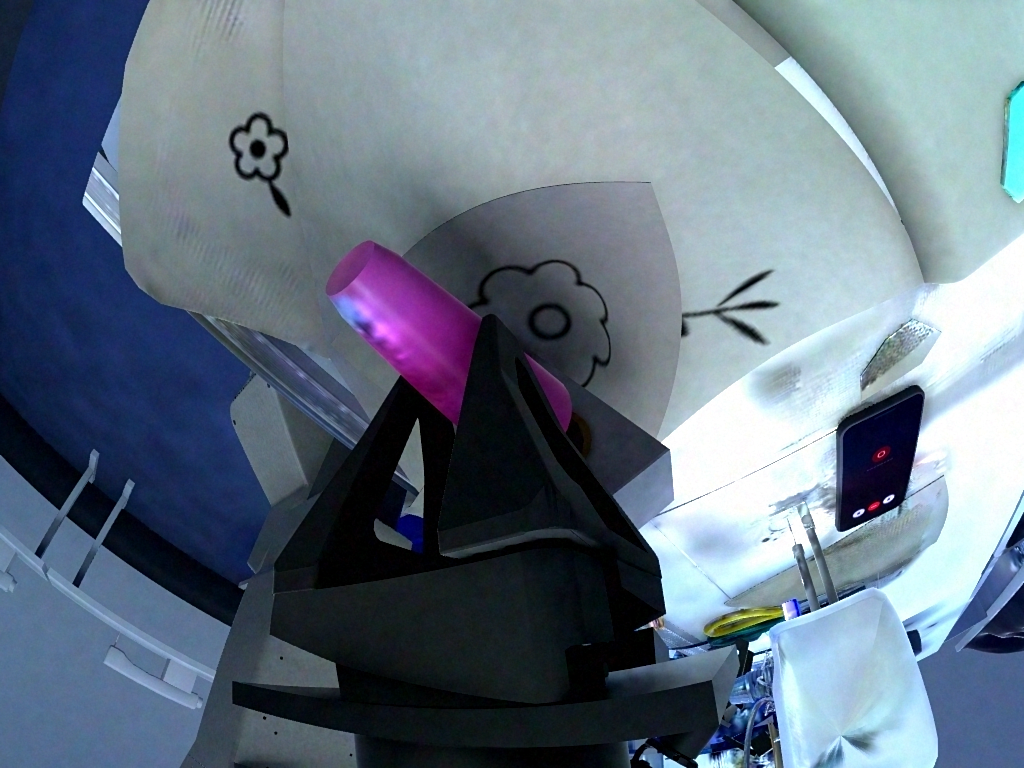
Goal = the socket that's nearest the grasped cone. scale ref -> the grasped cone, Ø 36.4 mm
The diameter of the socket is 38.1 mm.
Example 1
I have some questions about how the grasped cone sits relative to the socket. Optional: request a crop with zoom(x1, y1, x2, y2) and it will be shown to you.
zoom(180, 120, 700, 640)
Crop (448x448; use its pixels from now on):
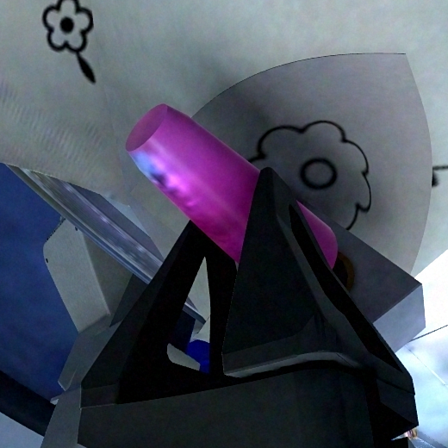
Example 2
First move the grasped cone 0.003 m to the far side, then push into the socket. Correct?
No. Tilt the grasped cone's rear end 17 degrees right and 11 degrees to the far side, pivoting on its leading end. Then make that move, and slide it straight in.
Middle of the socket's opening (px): (306, 281)
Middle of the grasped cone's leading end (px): (297, 257)
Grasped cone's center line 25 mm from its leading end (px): (263, 228)
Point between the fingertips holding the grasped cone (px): (241, 197)
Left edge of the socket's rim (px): (267, 297)
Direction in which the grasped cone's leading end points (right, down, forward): [0.52, 0.48, 0.70]
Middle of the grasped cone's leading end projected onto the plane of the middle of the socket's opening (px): (309, 285)
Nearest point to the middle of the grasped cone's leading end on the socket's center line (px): (294, 253)
